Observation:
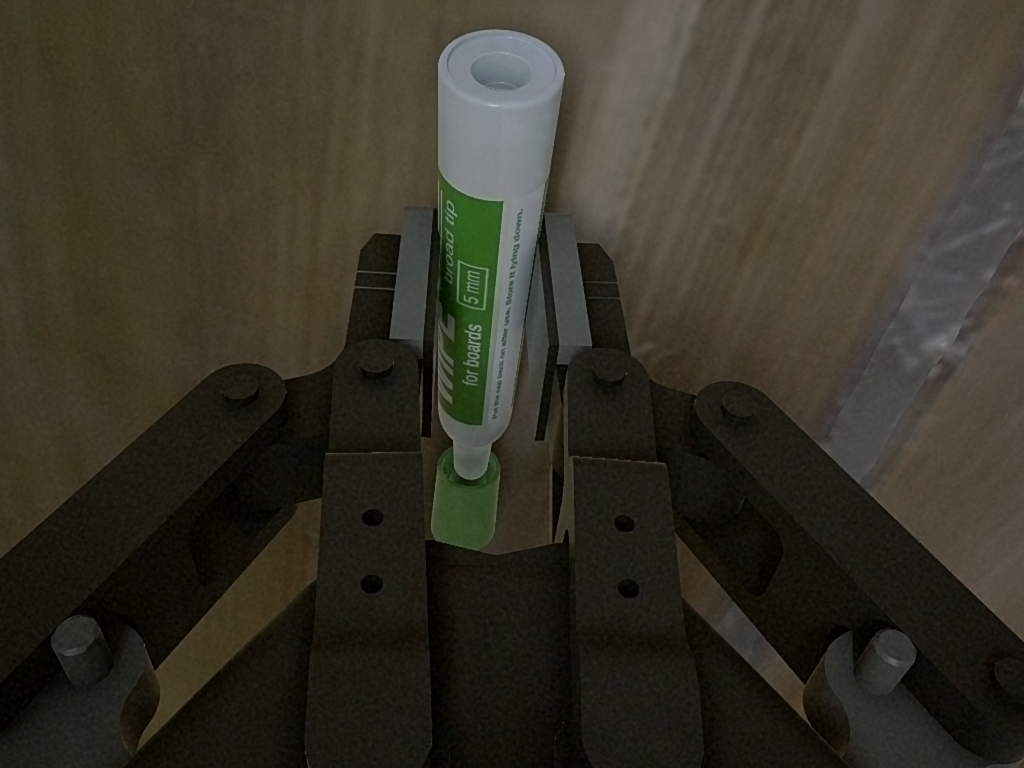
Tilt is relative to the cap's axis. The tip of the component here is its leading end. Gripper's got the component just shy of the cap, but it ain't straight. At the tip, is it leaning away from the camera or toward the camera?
Away
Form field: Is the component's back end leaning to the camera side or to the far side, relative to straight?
The back end leans 12° to the camera side.
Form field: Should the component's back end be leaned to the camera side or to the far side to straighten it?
The back end should be leaned 12° to the far side.
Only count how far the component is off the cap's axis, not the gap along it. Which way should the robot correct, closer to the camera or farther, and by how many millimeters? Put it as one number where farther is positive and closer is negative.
+5 mm
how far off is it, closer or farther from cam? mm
closer, 5 mm
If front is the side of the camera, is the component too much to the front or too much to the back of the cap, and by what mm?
Too much to the front, 5 mm.
